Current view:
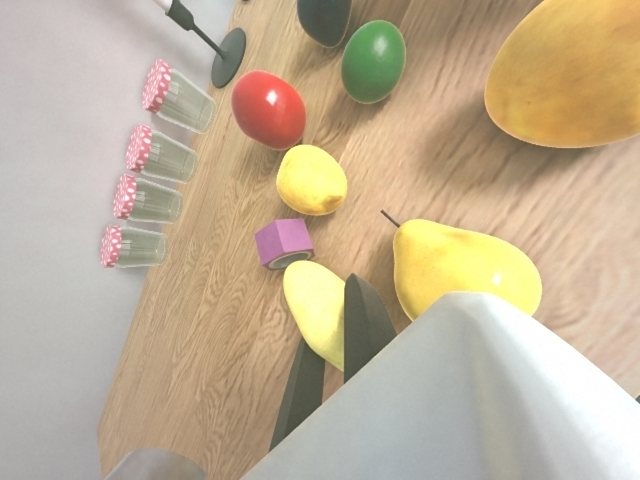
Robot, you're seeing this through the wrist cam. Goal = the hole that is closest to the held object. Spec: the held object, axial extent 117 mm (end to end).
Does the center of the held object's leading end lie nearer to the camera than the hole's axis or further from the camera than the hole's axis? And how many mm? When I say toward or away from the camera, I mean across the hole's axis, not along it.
Unclear from this view: somewhere between 16.0 mm nearer and 1.0 mm nearer. A closer look or another angle would help.
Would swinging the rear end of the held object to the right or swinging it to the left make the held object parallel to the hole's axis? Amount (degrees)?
22 degrees left
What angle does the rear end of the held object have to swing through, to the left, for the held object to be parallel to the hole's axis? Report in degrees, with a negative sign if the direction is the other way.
22
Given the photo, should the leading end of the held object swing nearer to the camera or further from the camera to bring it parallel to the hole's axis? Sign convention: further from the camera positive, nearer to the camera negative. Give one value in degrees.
-10
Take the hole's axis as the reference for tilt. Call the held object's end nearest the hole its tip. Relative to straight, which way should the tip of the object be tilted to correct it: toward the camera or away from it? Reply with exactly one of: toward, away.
toward
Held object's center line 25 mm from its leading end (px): (306, 284)
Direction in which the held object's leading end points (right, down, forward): [-0.65, -0.65, 0.39]
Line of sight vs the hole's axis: 73 degrees
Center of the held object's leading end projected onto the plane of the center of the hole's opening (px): (289, 259)
